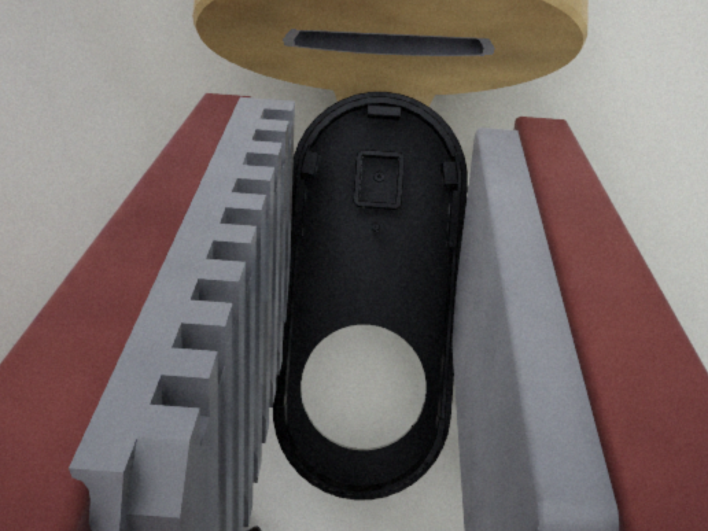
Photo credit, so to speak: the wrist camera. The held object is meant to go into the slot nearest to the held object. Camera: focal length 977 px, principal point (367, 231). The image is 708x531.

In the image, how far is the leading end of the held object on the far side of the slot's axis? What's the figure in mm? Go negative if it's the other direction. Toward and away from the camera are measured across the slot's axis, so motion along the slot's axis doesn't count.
-1.6
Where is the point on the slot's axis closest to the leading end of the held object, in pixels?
(386, 96)
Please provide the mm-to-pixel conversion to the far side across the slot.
3.8
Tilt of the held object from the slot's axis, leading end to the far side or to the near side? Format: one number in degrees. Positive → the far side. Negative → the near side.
-6
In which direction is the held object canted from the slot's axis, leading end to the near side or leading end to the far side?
Near side
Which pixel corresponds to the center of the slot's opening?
(388, 44)
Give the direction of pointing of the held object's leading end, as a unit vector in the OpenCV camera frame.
[0.08, -1.00, 0.02]
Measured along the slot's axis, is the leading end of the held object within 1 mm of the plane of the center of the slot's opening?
No
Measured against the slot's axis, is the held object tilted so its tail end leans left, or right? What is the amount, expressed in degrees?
Left, 2°
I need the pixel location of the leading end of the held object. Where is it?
(385, 91)
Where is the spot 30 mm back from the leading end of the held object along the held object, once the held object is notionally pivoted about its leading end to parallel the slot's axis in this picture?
(368, 473)
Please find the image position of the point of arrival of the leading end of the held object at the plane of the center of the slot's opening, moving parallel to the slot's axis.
(388, 38)
